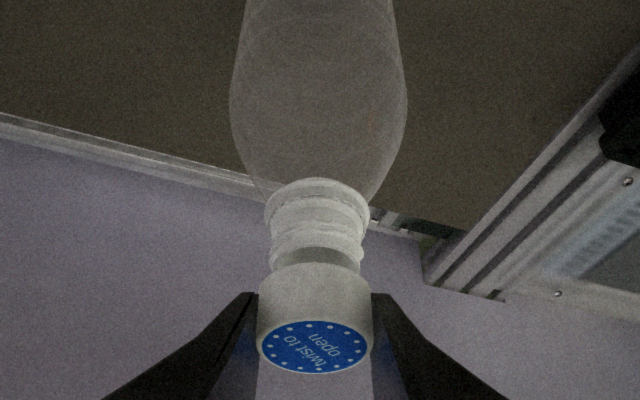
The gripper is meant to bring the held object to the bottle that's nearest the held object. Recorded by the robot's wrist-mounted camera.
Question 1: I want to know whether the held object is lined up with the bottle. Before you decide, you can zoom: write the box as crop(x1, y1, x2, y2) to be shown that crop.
crop(240, 190, 410, 360)
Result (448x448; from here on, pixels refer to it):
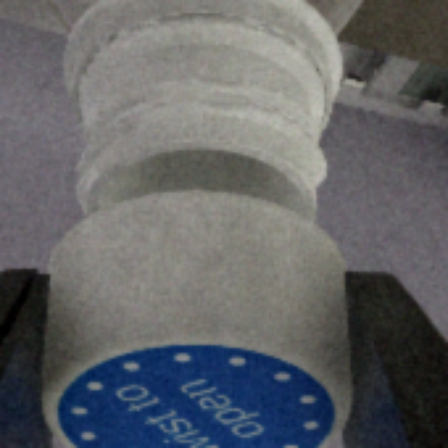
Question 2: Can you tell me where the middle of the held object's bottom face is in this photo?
(197, 279)
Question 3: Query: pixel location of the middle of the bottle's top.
(200, 213)
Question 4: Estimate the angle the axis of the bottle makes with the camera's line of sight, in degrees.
55.1
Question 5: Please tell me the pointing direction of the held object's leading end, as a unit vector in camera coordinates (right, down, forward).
[0.00, -0.73, 0.69]
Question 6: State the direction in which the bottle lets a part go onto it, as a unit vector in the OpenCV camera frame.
[0.01, -0.74, 0.67]
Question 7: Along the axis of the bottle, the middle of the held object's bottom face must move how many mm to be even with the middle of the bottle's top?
9.6 mm
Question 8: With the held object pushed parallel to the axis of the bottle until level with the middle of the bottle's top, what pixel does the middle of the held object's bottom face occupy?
(198, 202)
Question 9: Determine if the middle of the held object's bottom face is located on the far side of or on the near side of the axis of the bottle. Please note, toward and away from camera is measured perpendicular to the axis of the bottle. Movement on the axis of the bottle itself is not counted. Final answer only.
near side
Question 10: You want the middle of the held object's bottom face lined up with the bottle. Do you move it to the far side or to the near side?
far side
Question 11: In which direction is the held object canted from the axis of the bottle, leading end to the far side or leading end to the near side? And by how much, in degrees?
1.2° to the far side
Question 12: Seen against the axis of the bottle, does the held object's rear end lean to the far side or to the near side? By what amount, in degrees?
1.2° to the near side
